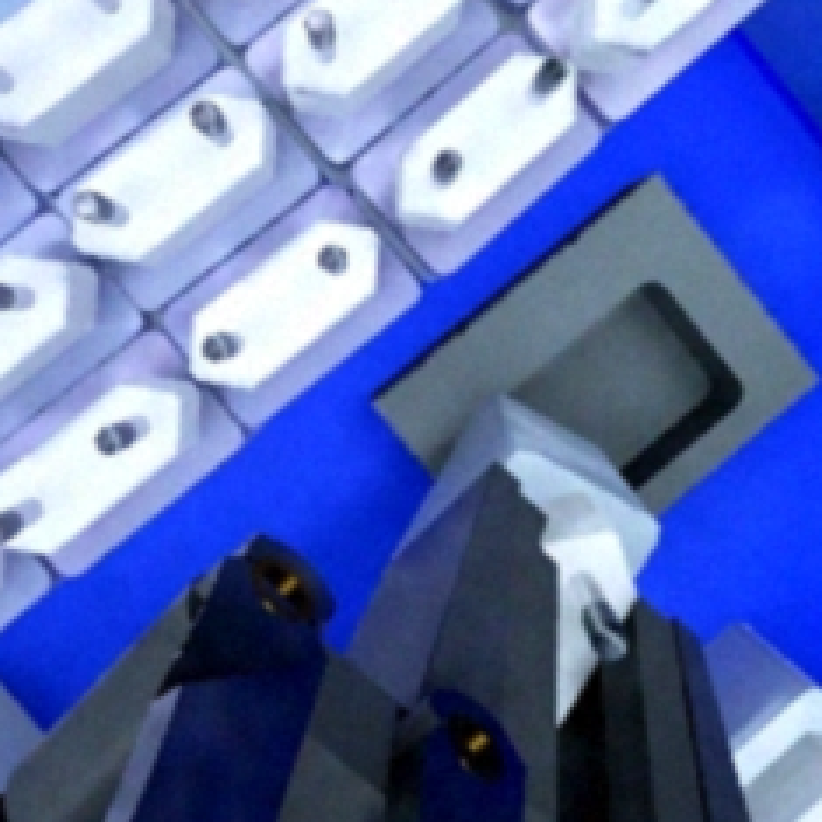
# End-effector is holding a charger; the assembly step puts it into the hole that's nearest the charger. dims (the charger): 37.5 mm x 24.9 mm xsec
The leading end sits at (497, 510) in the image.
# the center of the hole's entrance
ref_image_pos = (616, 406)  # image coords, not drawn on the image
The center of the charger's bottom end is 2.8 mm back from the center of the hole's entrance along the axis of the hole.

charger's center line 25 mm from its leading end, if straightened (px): (515, 538)
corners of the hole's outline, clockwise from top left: (479, 417), (654, 273), (750, 395), (578, 539)
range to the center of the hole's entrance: 20.8 cm
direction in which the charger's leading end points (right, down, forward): [-0.07, -0.13, 0.99]
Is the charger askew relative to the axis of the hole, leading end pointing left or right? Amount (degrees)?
1° right
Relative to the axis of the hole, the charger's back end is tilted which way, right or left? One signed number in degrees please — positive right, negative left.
-1
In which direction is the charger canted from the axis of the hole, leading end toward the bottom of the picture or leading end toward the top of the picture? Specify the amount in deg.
7° up
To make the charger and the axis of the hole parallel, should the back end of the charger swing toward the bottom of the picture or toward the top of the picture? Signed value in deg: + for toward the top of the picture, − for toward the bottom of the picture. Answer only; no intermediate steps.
7
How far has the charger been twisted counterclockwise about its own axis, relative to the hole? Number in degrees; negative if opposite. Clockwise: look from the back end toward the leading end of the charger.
22
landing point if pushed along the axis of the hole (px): (495, 507)
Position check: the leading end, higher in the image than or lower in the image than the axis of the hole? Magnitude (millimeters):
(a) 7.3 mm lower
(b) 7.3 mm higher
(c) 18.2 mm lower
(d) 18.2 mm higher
c
